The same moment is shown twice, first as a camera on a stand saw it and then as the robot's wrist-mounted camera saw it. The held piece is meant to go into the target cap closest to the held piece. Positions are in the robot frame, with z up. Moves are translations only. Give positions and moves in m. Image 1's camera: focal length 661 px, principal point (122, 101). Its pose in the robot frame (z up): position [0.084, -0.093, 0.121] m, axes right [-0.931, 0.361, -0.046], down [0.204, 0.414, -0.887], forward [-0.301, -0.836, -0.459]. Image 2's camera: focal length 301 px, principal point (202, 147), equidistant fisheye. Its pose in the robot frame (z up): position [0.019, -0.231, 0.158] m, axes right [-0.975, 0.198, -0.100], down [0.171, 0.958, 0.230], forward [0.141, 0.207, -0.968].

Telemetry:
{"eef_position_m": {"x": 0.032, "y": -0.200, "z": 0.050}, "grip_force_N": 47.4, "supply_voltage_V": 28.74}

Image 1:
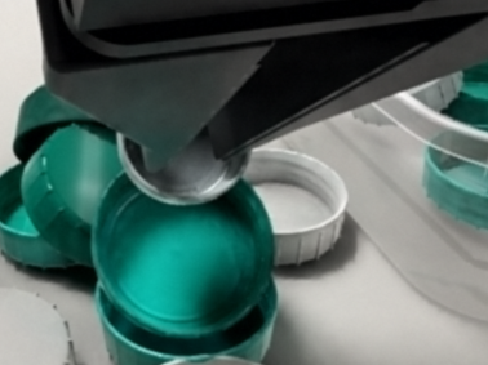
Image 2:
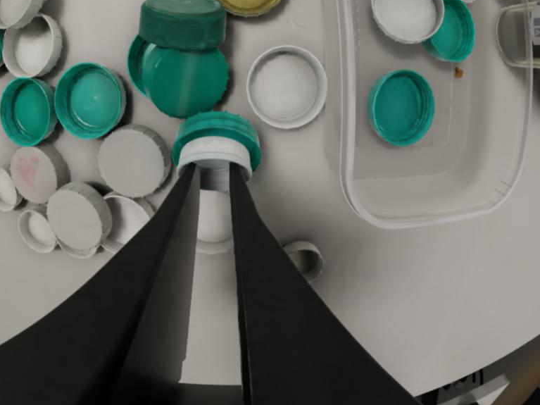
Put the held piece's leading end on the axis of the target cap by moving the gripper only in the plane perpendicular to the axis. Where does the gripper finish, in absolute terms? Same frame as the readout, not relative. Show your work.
Now at {"x": 0.032, "y": -0.200, "z": 0.050}
Move by {"x": 0.003, "y": 0.014, "z": -0.010}
x: 0.032 + 0.003 = 0.035
y: -0.200 + 0.014 = -0.186
z: 0.050 - 0.010 = 0.040
Final answer: {"x": 0.035, "y": -0.186, "z": 0.040}
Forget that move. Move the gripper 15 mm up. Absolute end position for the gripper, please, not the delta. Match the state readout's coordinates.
{"x": 0.032, "y": -0.200, "z": 0.065}
